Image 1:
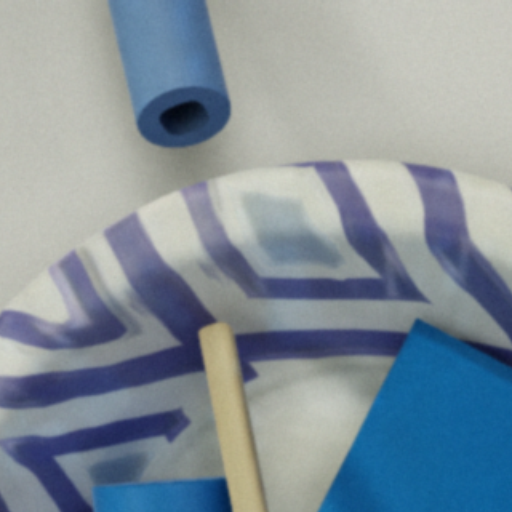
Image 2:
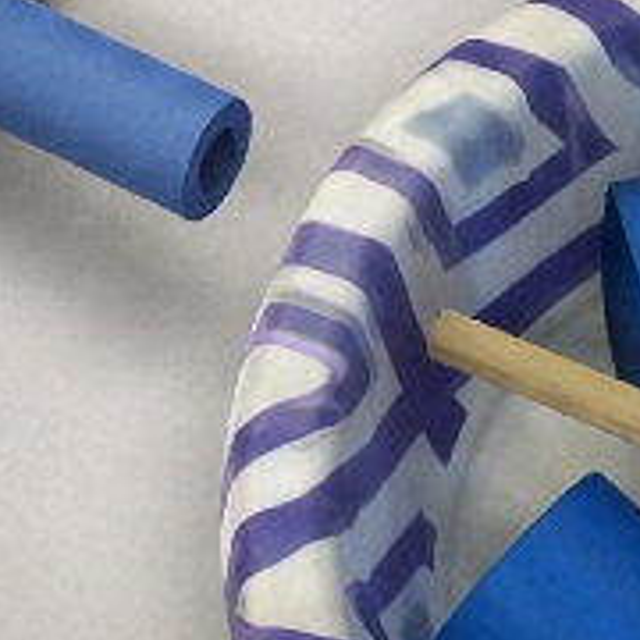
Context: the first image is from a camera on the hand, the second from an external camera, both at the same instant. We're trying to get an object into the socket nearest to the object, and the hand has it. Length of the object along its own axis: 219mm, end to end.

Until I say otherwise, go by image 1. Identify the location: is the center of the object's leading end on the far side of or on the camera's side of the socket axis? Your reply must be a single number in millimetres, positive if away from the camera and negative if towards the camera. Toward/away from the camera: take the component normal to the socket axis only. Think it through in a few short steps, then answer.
Image 1: leading end at (215, 330), socket at (184, 118)
Image 2: leading end at (437, 332), socket at (217, 160)
Let g be the gap along the axis, d the offset away from image 1's camera, and s the offset to the right in image 1
s ≈ -2.9 mm
In image 1 it looks 29.9 mm out along the axis: 0.84 g + 0.54 d + 0.01 s = 29.9
In image 2 it looks 6.8 mm across the axis (down is positive): 0.68 d - 0.73 s = 6.8
Solving: g = 31.2 mm, d = 6.9 mm
Answer: +6.9
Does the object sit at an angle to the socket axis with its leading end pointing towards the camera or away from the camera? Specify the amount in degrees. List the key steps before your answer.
If it were straight, the object would be seen about 68° from end-on
It's seen about 62° from end-on
Its tail end leans 68 - 62 = 6° towards the camera, so its leading end points away from the camera
Answer: Away, 6°
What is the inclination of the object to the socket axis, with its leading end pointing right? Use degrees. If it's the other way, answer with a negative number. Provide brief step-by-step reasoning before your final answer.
Leading end at (215, 330)
20 mm back along its center line: (238, 447)
If it were straight, that would be at (244, 450)
The difference has a component of 4.7 px left
At about 6.35 px/mm, that's 4.7 / 6.35 = 0.7 mm
Its tail end leans asin(0.7 / 20) = 2° that way, so its leading end points right
Answer: +2
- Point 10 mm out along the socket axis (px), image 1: (199, 179)
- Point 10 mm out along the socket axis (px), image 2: (292, 196)
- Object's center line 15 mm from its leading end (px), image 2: (553, 381)
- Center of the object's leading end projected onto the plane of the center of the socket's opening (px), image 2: (203, 220)
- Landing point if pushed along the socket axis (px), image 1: (172, 148)
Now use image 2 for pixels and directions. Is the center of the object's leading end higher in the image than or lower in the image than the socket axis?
Lower
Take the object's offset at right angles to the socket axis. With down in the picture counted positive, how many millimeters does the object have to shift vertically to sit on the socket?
-6.8 mm
